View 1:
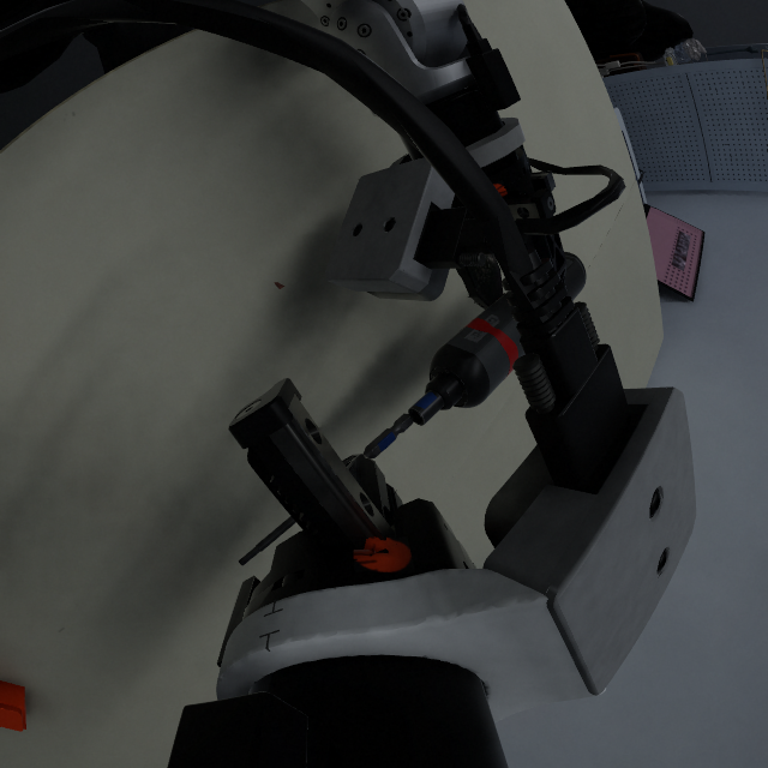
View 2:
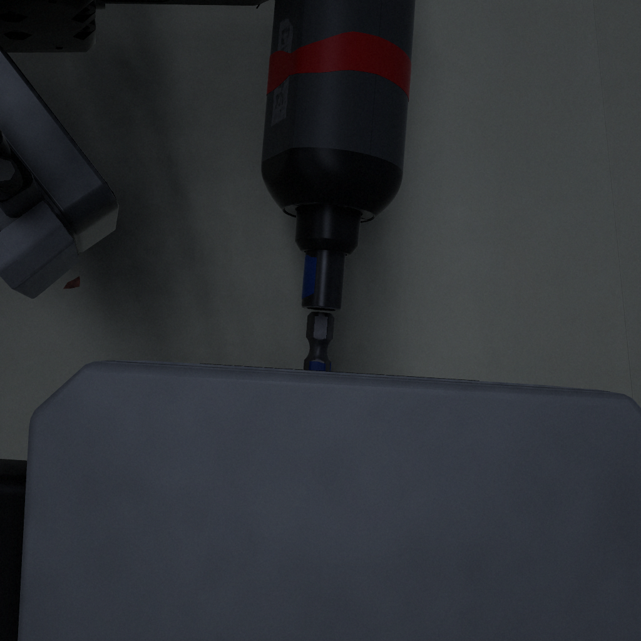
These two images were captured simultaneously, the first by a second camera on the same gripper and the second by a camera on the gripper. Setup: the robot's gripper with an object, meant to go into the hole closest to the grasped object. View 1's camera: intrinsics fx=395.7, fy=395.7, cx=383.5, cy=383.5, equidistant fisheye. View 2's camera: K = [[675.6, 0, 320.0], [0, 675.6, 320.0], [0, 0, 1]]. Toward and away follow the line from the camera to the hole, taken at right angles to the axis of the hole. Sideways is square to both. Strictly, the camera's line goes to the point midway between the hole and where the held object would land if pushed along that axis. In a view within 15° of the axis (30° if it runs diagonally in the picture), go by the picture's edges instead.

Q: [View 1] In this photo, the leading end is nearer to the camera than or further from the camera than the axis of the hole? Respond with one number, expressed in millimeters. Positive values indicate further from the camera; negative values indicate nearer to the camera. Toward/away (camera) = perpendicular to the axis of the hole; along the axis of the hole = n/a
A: 4.5
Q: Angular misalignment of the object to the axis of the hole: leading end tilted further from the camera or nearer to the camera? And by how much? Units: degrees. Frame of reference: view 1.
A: 1° nearer
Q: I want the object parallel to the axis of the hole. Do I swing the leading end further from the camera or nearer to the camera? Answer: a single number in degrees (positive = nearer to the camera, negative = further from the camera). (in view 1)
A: -1
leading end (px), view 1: [409, 418]
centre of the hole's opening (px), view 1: [416, 417]
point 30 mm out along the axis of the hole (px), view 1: [370, 458]
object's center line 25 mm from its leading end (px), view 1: [371, 451]
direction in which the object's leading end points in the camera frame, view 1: [0.69, -0.56, 0.45]
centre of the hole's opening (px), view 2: [321, 308]
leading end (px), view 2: [321, 312]
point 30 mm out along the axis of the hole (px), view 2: [311, 426]
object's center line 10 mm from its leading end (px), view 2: [318, 350]
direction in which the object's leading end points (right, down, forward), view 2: [0.08, -1.00, 0.03]
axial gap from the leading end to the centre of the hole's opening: 0.7 mm
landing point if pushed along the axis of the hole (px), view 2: [321, 310]
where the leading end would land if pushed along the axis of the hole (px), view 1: [410, 417]
